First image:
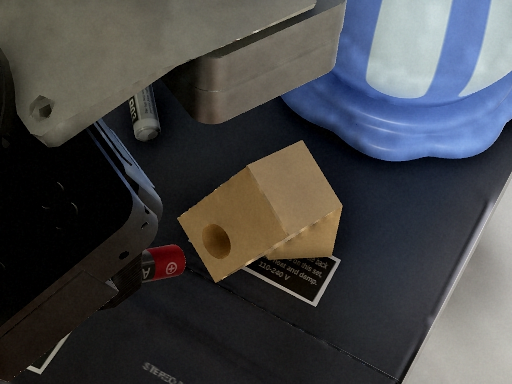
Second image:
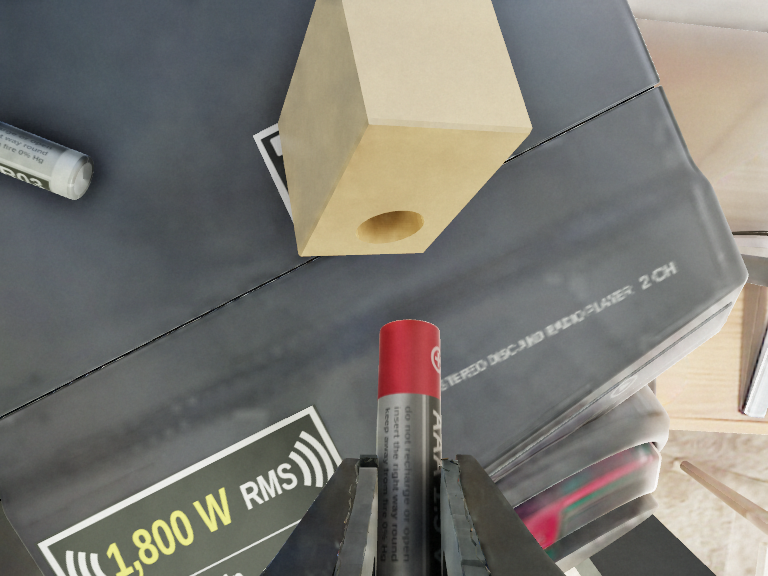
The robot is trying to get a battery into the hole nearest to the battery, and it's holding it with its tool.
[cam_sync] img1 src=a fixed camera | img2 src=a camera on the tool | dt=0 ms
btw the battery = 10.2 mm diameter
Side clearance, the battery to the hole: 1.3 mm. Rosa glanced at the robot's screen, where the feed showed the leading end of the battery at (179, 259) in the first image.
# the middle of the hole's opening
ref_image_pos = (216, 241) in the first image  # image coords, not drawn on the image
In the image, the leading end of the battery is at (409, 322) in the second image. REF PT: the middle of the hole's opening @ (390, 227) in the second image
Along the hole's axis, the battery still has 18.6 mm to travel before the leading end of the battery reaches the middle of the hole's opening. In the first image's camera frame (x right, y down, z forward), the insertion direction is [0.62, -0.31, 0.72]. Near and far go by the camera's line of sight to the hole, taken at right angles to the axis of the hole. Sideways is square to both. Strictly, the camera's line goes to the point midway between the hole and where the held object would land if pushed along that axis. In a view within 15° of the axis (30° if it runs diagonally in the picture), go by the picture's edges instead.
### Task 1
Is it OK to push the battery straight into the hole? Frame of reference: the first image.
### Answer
No. Swing the battery's rear end 13.3 deg toward the bottom of the picture, pivoting on its leading end. Then push it straight in.
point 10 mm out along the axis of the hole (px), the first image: (196, 251)
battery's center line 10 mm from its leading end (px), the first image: (154, 263)
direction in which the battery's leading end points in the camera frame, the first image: [0.72, -0.10, 0.68]
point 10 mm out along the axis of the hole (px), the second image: (401, 278)
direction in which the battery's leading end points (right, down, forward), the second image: [0.03, -0.90, 0.43]
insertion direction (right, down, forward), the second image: [-0.19, -0.92, 0.34]
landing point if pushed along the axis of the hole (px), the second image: (388, 226)
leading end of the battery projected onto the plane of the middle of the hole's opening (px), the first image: (216, 239)
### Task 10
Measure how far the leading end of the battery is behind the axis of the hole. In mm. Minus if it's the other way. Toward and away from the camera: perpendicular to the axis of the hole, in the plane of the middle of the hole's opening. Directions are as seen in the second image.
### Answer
-1
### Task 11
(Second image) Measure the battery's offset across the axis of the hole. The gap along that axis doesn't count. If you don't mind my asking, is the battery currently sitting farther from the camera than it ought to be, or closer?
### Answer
closer
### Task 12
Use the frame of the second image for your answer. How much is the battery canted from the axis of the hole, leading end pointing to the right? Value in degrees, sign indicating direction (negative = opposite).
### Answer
11.8
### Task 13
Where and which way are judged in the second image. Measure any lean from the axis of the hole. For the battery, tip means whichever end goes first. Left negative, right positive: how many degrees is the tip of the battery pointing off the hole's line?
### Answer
11.8°
